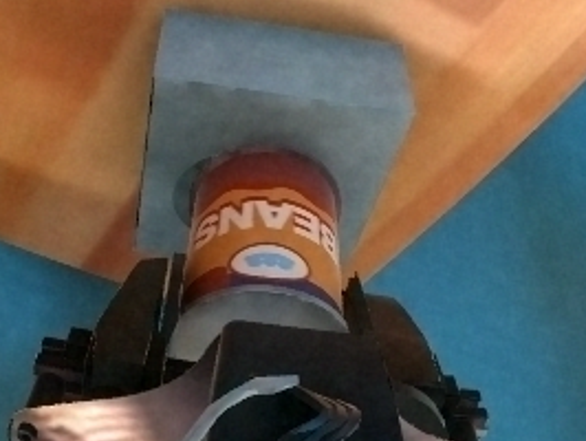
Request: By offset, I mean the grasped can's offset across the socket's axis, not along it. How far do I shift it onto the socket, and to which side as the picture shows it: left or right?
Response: 5.5 mm to the left

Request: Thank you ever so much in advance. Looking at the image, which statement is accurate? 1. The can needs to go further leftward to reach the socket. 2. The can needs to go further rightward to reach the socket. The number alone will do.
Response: 1

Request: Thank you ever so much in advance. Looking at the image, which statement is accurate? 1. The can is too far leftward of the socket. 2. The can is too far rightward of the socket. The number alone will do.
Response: 2

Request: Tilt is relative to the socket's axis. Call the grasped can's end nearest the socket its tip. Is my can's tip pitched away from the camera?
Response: Yes.

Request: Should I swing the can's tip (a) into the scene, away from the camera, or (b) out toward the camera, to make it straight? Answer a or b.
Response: b

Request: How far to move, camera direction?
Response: 5.1 mm away from the camera.

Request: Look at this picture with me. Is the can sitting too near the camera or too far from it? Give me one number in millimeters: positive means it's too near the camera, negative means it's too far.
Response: +5.1 mm
